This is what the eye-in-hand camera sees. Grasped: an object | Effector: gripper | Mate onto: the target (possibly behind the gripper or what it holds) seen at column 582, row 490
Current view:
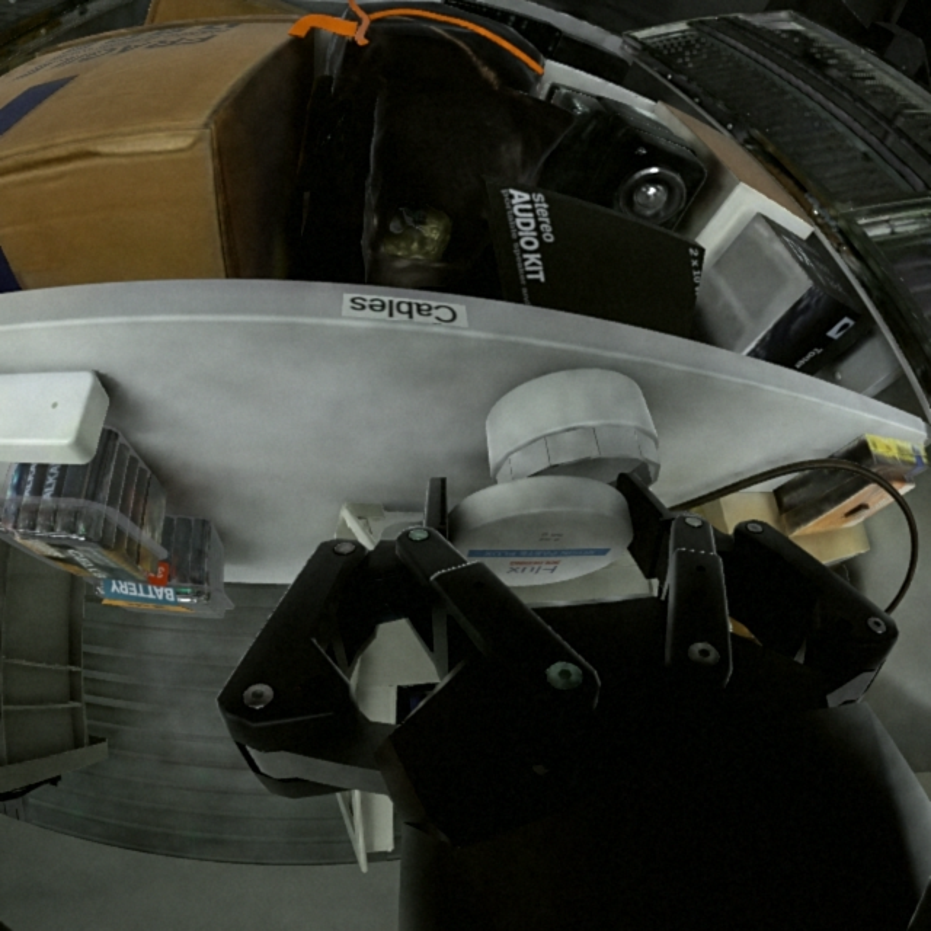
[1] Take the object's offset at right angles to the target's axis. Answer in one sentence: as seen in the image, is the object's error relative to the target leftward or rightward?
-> Its error is leftward.
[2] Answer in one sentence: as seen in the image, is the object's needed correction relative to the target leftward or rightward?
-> Its needed correction is rightward.
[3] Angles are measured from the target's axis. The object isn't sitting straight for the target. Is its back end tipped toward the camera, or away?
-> Toward
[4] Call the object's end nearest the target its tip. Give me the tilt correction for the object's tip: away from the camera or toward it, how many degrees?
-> Toward the camera, 9°
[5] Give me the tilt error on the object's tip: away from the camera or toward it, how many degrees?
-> Away from the camera, 9°
